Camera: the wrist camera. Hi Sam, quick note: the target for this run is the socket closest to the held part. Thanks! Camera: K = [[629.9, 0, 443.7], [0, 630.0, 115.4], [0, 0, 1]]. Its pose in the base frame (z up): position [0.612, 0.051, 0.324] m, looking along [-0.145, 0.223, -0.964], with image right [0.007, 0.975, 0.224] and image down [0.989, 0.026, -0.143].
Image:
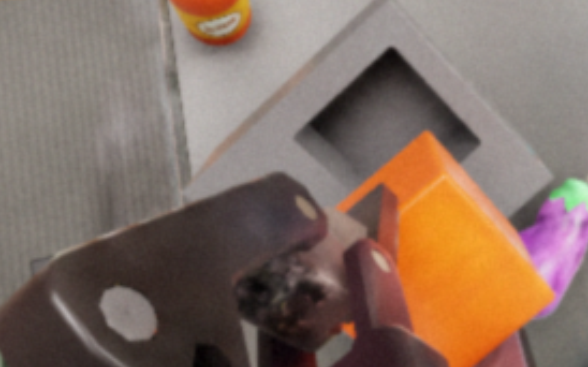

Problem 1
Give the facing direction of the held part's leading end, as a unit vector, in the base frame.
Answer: [-0.35, 0.09, -0.93]

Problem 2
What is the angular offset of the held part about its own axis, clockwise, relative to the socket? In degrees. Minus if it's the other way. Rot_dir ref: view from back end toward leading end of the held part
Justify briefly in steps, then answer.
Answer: Across its leading end, its midline runs from [365, 272] to [474, 181]
Matched to the socket, that would run from [367, 274] to [472, 179]
So it's rolled about 2° clockwise
So: 2

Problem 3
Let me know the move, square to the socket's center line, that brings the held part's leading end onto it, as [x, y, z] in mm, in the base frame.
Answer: [-19.3, -10.1, 7.5]

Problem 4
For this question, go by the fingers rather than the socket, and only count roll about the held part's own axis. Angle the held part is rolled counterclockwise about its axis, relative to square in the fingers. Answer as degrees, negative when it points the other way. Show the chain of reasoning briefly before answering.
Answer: Across its leading end, its midline runs from [365, 272] to [474, 181]
Square in the fingers, that would run from [366, 273] to [473, 180]
So it's rolled about 1° clockwise
So: -1

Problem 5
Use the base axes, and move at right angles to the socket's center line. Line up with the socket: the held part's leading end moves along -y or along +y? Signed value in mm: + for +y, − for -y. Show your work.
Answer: Move right ≈ -6.0 mm, along [-0.14, 0.98, 0.17]
Move farther from the camera ≈ -22.3 mm, along [0.91, 0.19, -0.38]
y: -6.0 × 0.98 + -22.3 × 0.19 = -10.1 mm
So: -10.1

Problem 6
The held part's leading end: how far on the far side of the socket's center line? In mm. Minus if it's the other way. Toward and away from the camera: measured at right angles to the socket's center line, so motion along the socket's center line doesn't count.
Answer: 22.3

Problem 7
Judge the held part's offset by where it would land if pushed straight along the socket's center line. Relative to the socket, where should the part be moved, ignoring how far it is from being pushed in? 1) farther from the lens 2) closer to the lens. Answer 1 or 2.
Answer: 2

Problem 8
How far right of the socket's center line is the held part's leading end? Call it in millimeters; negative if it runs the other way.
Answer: 6.0
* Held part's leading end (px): [419, 227]
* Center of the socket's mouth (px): [389, 139]
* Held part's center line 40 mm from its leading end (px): [432, 287]
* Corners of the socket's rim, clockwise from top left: [291, 137], [391, 44], [483, 142], [387, 227]
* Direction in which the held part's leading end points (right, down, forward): [-0.12, -0.22, 0.97]
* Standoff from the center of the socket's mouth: 25.6 mm
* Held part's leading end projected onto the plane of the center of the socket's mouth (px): [414, 196]
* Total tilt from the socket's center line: 3 degrees
